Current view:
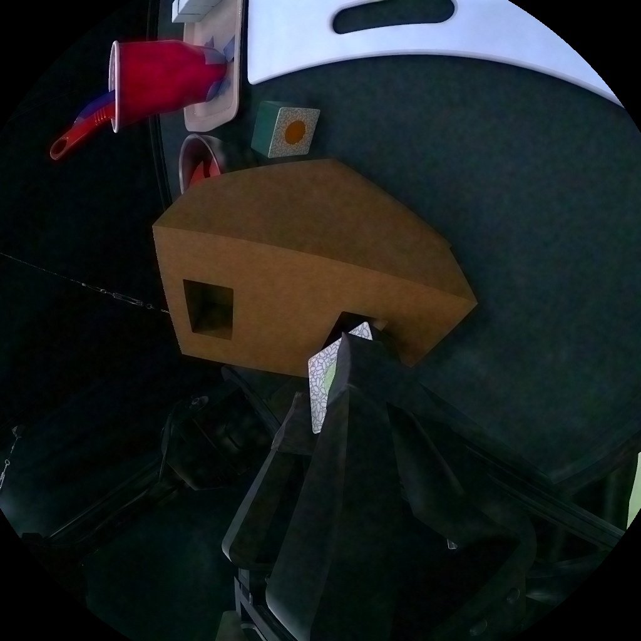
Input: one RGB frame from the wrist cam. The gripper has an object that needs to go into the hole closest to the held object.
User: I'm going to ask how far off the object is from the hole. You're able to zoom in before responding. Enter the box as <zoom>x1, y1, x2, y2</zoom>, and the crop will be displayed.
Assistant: <zoom>280, 280, 420, 420</zoom>
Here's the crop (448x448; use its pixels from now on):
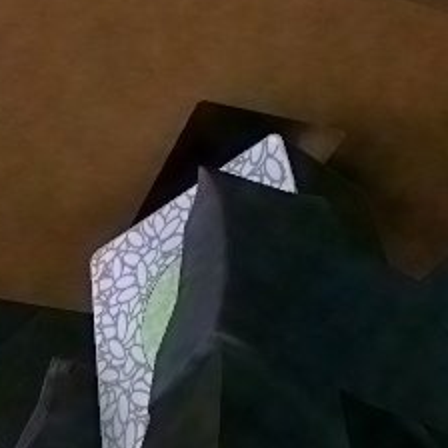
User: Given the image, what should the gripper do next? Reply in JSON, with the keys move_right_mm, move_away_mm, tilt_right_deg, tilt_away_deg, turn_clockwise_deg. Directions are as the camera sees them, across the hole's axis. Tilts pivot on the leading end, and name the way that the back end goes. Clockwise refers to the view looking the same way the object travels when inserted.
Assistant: {"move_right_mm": 0.2, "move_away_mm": 0.1, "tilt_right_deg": -6, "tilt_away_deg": 2, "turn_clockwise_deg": -28}
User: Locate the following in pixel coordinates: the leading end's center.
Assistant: (225, 221)
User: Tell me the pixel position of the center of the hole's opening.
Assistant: (225, 193)
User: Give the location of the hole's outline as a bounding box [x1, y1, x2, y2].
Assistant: [120, 99, 349, 263]
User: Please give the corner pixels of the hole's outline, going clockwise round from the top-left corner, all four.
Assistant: (199, 99), (349, 131), (244, 263), (120, 244)
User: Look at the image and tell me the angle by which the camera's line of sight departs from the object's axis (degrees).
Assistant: 56 degrees
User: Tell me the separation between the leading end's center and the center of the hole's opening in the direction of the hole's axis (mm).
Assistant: 5.0 mm
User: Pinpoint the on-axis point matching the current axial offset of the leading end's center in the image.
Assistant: (226, 221)
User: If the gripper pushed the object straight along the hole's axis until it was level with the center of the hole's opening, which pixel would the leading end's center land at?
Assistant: (223, 193)
